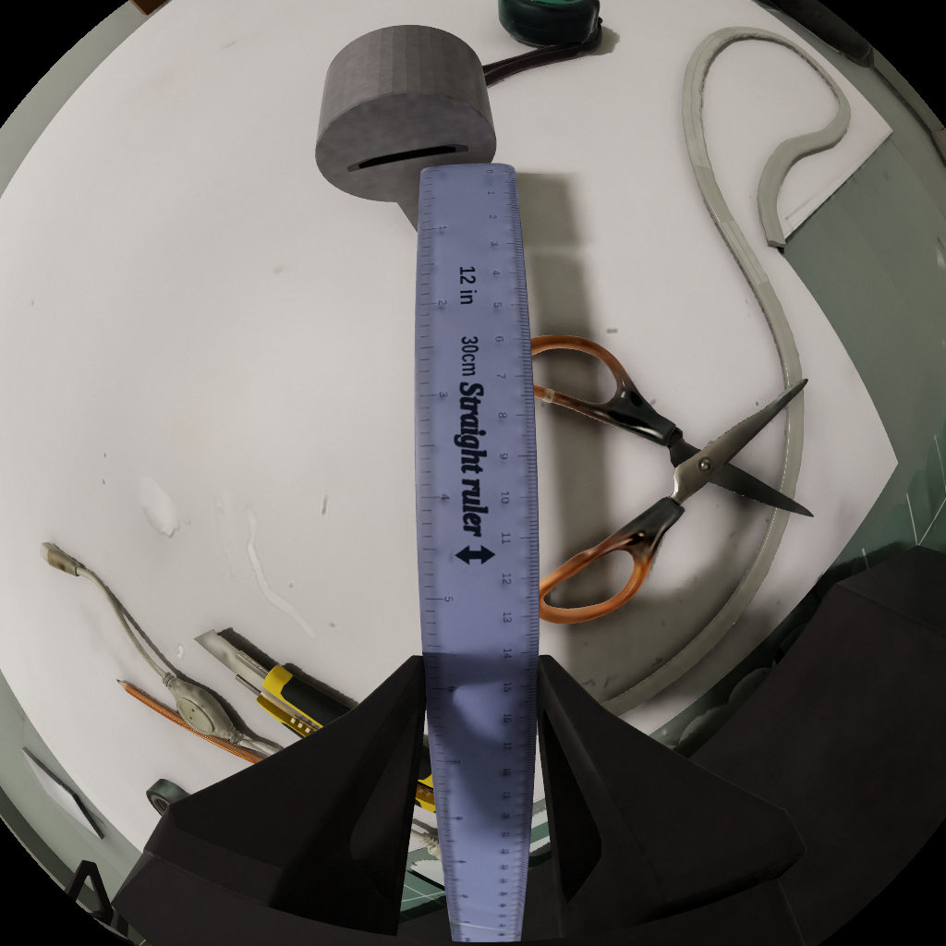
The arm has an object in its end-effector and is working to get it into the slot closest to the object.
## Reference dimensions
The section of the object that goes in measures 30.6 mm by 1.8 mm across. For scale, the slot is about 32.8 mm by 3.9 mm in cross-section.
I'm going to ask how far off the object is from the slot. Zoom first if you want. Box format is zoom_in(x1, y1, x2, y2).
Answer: zoom_in(290, 70, 630, 410)
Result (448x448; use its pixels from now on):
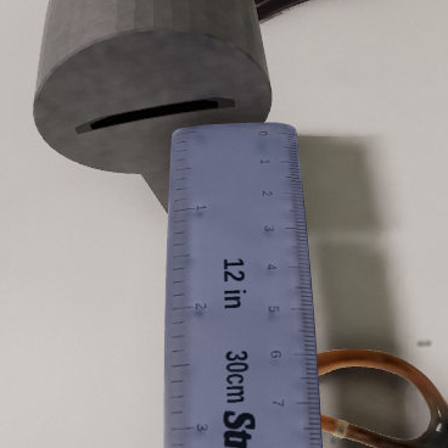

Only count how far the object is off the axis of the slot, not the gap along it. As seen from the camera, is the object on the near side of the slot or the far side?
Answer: far

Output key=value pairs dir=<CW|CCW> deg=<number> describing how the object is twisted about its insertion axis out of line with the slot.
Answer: dir=CW deg=2

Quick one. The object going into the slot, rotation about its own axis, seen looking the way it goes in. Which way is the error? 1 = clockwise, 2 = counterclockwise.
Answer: 1

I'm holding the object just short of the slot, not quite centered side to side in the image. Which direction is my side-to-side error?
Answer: Rightward.

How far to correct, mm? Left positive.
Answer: 19.6 mm

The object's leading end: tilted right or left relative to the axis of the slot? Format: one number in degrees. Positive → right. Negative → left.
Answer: 4

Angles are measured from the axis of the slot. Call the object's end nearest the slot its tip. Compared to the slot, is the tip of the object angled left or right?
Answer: Right.

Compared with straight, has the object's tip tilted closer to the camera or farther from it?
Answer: Farther from the camera.
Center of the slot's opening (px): (152, 112)
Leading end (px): (233, 124)
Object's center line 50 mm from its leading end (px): (238, 288)
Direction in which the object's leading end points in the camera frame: [-0.03, -1.00, 0.04]

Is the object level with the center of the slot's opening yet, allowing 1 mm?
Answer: No
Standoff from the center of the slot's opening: 5.4 mm
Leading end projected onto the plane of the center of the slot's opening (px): (231, 109)
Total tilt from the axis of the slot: 8 deg
